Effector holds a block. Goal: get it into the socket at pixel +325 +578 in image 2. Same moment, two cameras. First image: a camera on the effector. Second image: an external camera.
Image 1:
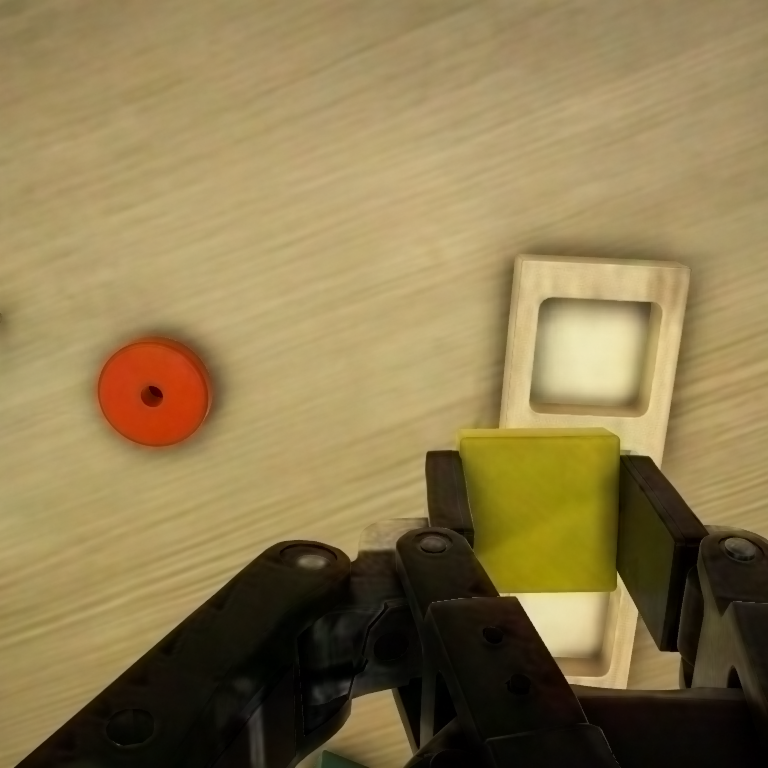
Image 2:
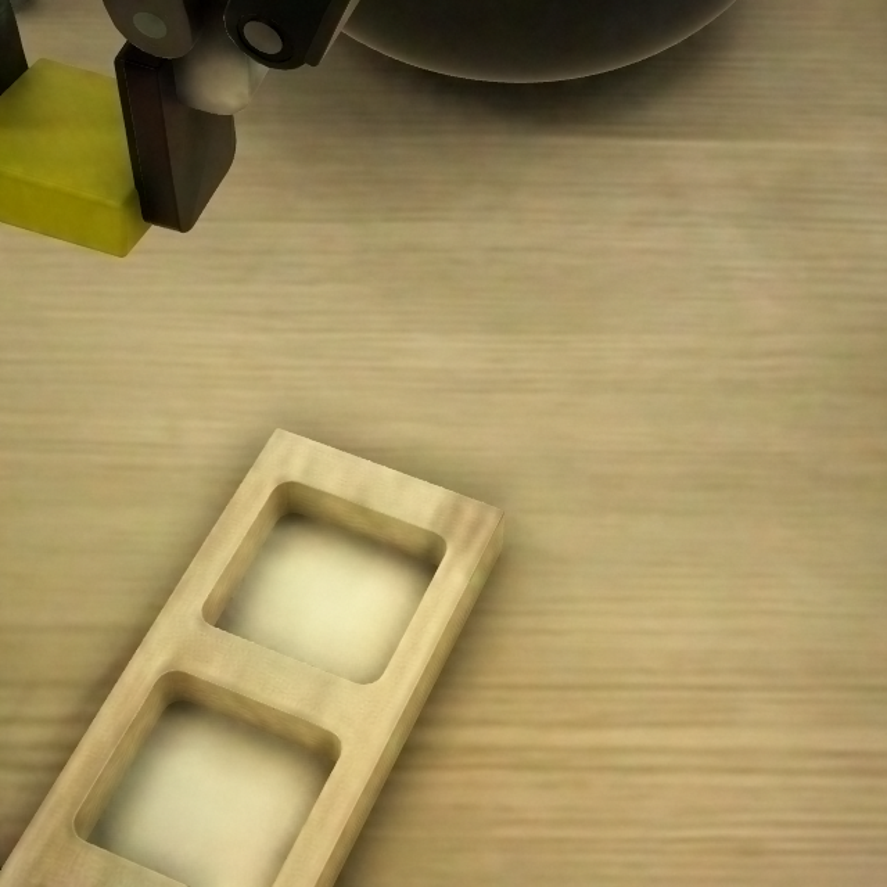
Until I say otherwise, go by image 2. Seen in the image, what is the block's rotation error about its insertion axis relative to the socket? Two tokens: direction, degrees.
anticlockwise 3
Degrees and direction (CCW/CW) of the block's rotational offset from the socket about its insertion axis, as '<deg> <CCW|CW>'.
3 CCW
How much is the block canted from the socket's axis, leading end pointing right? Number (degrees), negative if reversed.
-5
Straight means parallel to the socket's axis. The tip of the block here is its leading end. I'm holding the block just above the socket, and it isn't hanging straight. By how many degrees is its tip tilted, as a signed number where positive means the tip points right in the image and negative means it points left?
-5°
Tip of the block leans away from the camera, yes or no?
No
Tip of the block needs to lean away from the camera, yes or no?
Yes
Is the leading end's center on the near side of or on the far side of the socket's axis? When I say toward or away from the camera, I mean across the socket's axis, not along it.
far side
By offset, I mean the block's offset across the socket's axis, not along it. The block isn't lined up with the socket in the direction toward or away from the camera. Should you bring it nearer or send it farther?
Nearer
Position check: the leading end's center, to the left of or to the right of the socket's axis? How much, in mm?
left, 34.6 mm
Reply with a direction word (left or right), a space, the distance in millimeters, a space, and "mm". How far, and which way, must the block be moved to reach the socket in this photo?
right 34.6 mm
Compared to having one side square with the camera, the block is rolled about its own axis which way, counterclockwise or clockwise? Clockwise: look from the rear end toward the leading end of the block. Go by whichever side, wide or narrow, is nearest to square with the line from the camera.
clockwise
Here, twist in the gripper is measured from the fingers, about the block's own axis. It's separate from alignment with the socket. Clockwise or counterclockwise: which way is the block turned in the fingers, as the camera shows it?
counterclockwise
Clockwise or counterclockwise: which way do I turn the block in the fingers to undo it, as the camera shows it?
clockwise
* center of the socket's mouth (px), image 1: (594, 359)
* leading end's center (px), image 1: (530, 502)
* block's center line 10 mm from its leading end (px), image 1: (539, 515)
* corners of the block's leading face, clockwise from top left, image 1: (455, 428), (606, 426), (603, 574), (455, 576)
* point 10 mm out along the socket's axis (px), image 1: (602, 367)
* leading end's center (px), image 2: (82, 182)
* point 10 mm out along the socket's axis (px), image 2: (324, 551)
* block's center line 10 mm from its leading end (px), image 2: (79, 130)
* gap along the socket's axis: 101.0 mm
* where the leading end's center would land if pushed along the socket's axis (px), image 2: (149, 534)
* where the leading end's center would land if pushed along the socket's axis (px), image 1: (476, 369)
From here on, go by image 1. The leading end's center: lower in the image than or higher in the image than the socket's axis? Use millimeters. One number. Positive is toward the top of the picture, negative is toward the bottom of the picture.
-3.3
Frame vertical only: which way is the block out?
Toward the bottom
